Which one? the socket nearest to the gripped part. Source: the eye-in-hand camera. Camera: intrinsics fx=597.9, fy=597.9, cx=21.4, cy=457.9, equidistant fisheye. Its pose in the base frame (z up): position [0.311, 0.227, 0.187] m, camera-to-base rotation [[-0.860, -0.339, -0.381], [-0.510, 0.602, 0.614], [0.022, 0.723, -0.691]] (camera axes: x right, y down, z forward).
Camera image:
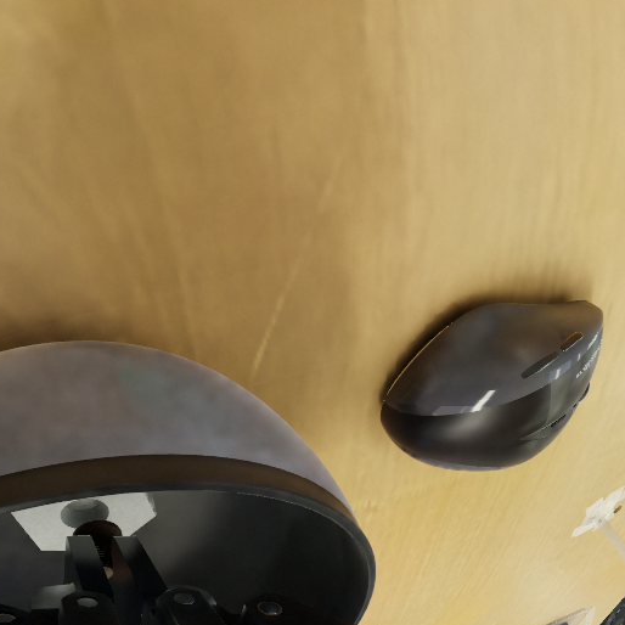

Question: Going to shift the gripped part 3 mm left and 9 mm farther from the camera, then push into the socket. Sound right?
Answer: Not yet. Swing the gripped part's back end 4 deg farther from the camera, pivoting on its leading end. Then make that move, and guide it straight in.
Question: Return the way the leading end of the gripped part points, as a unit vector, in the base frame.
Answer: [-0.03, 0.06, -1.00]
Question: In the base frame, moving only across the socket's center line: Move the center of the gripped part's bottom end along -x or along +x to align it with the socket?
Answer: -x
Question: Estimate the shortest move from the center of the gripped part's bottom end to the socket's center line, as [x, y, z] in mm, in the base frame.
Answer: [-3.3, 8.4, 0.0]
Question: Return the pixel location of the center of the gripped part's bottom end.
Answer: (96, 536)
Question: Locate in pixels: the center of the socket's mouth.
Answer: (84, 514)
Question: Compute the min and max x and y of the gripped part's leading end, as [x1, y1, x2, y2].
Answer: [71, 519, 121, 552]
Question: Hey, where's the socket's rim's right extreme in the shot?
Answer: (109, 511)
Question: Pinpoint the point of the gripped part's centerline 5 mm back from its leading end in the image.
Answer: (98, 549)
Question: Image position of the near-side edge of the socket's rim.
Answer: (82, 498)
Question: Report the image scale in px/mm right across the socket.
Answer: 3.1
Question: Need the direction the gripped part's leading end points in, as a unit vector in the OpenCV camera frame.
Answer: [-0.02, -0.67, 0.74]
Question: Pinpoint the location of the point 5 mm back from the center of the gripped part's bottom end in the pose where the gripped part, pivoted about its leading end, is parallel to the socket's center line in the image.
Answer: (98, 549)
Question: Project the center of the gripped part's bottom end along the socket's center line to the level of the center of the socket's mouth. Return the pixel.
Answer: (91, 496)
